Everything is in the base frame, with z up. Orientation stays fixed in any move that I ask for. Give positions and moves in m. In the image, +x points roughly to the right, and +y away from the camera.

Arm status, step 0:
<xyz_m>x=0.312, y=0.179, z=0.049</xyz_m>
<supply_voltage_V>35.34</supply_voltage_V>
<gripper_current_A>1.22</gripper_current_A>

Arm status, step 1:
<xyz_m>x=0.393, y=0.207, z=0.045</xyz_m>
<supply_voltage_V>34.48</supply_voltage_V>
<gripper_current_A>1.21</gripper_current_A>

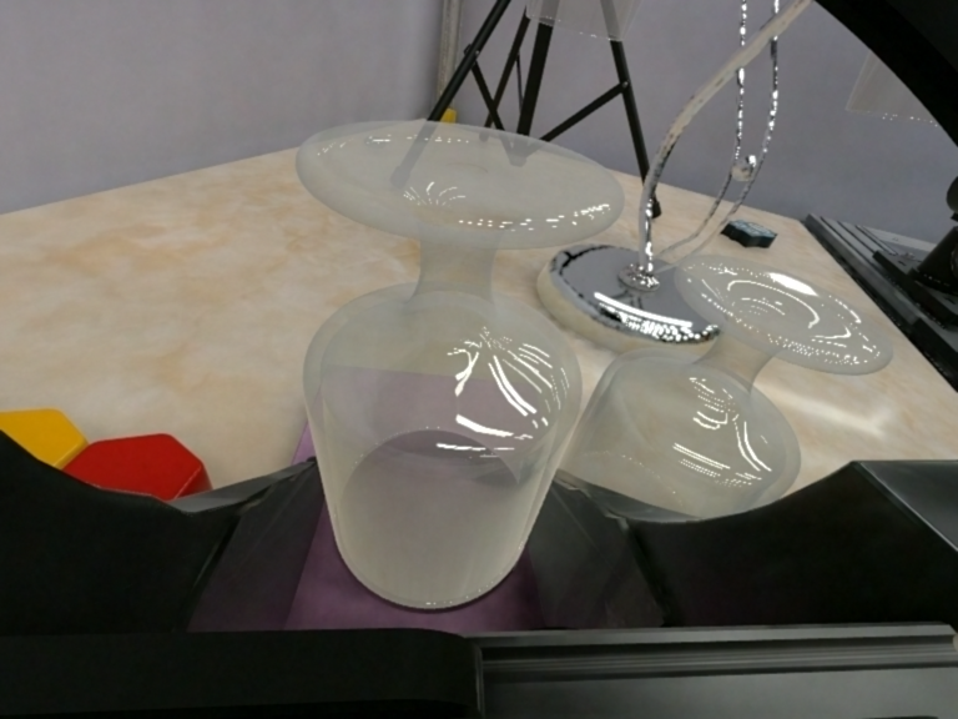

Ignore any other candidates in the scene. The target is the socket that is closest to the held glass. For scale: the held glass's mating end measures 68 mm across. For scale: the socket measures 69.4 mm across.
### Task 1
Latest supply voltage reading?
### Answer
34.48 V
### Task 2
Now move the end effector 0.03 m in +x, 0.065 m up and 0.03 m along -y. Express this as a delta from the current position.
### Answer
x=0.030, y=-0.030, z=0.065
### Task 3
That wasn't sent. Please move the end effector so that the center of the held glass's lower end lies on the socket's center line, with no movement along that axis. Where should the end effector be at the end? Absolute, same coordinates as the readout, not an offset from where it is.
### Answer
x=0.393, y=0.207, z=0.045
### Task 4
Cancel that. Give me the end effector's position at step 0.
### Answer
x=0.312, y=0.179, z=0.049
